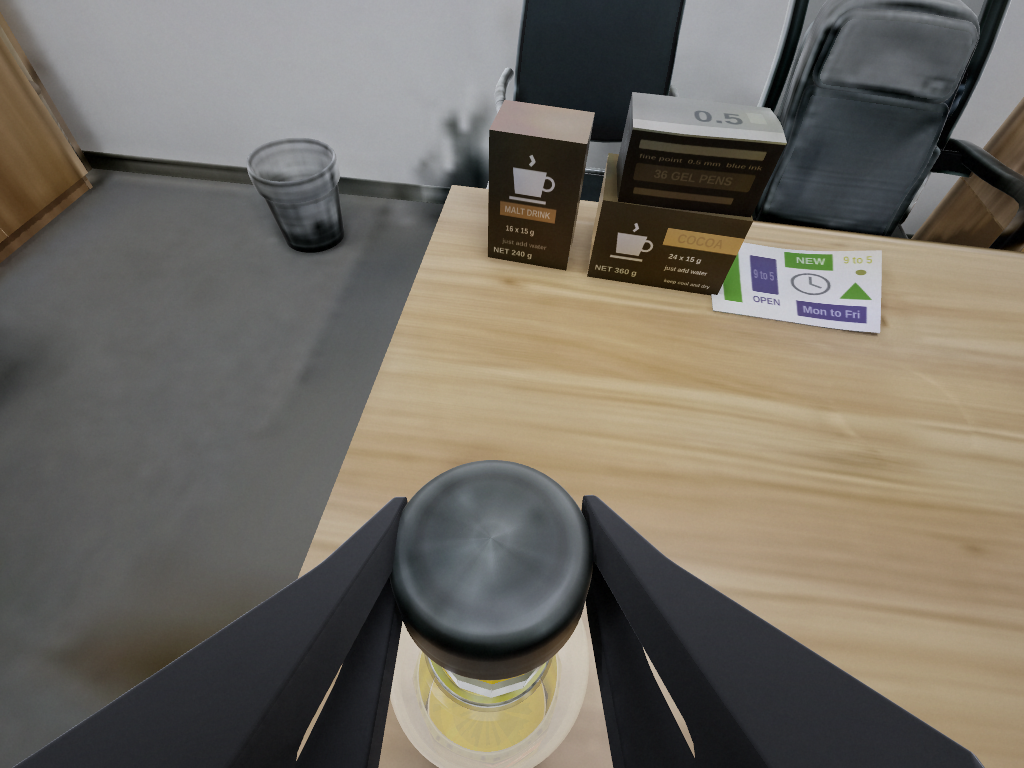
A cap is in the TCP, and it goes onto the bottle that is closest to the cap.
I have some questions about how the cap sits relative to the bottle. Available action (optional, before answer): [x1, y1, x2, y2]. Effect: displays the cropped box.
[310, 440, 610, 740]
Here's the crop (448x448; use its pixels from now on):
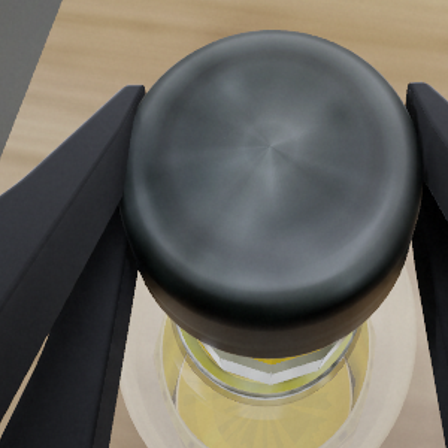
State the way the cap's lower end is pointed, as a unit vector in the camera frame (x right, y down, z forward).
[-0.02, 0.69, 0.73]
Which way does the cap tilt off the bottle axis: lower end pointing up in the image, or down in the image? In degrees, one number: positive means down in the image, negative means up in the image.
+5
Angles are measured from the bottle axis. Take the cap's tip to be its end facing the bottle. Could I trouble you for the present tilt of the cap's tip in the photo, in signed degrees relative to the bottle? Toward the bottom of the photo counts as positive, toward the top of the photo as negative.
+5°
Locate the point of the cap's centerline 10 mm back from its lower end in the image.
(271, 173)
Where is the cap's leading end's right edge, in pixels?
(411, 203)
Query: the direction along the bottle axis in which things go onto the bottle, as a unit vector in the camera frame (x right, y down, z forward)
[-0.05, 0.62, 0.79]
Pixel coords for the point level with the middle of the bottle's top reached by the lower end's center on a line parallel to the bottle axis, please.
(269, 263)
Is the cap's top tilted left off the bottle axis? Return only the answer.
Yes
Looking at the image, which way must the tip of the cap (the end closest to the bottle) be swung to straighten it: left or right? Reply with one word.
left
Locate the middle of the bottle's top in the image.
(273, 262)
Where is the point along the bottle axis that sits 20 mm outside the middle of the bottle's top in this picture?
(276, 231)
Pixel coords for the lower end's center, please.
(272, 202)
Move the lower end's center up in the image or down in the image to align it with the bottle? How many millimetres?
0 mm
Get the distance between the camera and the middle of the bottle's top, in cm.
15.5 cm
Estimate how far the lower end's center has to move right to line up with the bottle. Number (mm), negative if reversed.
+1
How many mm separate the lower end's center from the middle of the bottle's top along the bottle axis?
Hard to tell from nearly end-on: probably 32 to 48 mm. A look from the side would settle it.
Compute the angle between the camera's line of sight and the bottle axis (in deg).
13
